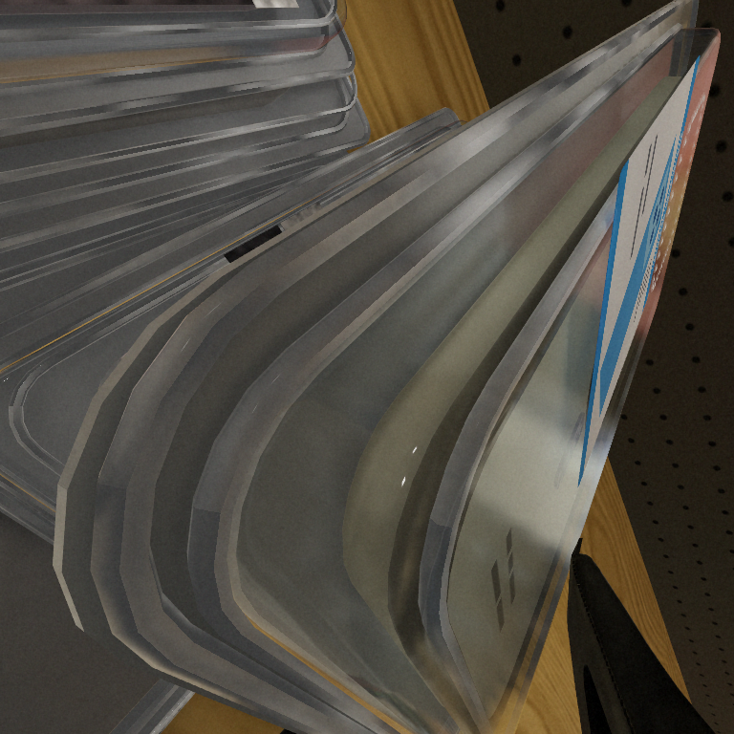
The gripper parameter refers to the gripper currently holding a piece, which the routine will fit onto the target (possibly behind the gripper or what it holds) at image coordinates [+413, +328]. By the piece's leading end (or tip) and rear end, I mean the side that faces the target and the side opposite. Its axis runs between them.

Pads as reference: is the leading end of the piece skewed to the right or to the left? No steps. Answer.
Left
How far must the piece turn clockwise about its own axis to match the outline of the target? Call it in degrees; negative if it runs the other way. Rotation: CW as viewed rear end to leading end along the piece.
1
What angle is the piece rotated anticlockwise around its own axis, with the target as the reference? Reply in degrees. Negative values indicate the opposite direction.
1
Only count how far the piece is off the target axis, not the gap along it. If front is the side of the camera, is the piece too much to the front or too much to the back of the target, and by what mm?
Too much to the back, 8.0 mm.
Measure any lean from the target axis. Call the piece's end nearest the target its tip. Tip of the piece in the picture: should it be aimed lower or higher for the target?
lower
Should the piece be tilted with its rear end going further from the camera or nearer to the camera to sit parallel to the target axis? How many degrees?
Nearer, 10 deg
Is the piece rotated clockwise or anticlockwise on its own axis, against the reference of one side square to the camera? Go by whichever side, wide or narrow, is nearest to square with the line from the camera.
Anticlockwise
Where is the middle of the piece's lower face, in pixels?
[594, 283]
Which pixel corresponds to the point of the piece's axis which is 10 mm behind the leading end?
[633, 290]
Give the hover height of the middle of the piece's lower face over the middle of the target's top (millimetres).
60.3 mm
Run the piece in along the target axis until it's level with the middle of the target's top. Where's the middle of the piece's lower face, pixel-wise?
[427, 313]
